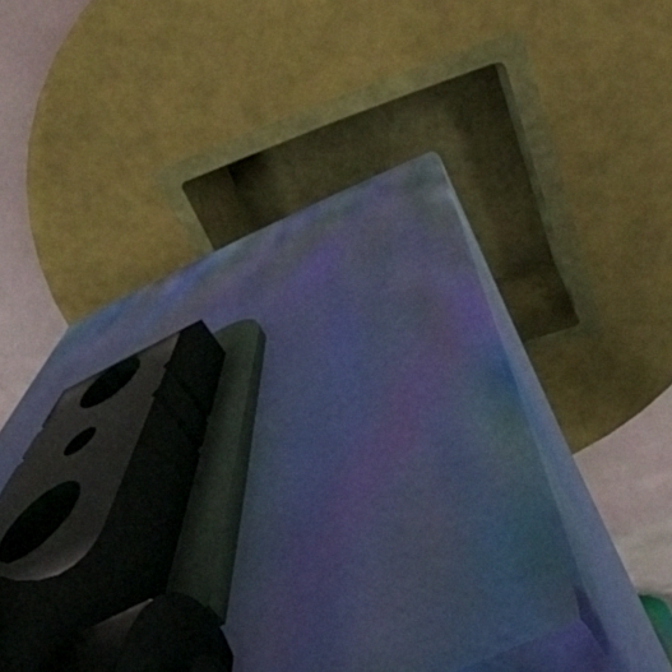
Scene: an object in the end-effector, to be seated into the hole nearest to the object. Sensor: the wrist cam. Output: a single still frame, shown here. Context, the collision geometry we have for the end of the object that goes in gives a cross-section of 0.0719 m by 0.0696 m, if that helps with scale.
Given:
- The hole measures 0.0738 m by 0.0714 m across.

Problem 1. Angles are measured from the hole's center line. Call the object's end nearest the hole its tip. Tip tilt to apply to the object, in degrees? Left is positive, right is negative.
-3.4°

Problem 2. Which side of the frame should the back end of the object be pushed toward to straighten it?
Left

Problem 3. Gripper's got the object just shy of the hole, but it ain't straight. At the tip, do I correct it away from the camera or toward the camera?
Toward

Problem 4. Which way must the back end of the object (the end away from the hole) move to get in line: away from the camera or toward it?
Away from the camera

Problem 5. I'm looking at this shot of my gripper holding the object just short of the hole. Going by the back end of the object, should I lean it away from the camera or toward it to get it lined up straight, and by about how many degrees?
Away from the camera, 7.8°

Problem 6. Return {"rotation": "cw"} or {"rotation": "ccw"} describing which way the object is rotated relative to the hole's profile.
{"rotation": "ccw"}

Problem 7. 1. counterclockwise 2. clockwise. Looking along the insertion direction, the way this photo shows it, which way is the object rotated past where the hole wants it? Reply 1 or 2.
1

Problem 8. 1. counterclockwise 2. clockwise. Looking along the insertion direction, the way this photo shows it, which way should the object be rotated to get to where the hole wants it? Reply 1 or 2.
2

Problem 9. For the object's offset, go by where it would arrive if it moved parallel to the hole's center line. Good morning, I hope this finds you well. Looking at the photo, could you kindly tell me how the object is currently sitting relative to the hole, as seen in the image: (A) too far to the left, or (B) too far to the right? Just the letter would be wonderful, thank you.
A

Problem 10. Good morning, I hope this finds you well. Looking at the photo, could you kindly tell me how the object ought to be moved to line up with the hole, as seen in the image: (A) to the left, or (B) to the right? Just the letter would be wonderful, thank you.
B

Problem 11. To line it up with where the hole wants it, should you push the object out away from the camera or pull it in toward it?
Pull in

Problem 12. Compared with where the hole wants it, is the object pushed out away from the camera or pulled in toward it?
Pushed out

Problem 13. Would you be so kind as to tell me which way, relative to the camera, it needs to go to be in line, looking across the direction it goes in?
Toward the camera
